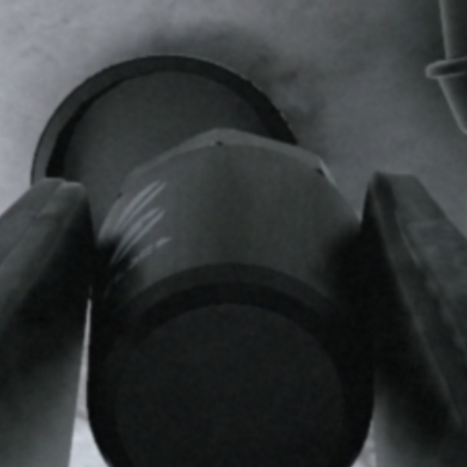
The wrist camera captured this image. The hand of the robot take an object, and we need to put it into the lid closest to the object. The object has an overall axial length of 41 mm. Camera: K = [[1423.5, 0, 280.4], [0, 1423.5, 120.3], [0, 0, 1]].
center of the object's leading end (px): [233, 254]
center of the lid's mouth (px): [168, 192]
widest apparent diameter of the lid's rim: 245 px
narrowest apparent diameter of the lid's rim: 234 px
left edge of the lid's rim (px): [44, 192]
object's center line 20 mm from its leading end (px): [231, 319]
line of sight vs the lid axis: 14.3°
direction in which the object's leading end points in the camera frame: [-0.03, -0.24, 0.97]
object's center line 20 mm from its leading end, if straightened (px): [231, 310]
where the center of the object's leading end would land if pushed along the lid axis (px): [234, 200]
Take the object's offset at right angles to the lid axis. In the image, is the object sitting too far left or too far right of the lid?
Right
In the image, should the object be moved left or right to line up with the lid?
Left
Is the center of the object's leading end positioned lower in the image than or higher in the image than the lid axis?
lower
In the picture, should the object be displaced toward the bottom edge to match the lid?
No
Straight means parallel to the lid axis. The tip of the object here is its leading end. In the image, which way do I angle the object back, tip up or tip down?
Tip down
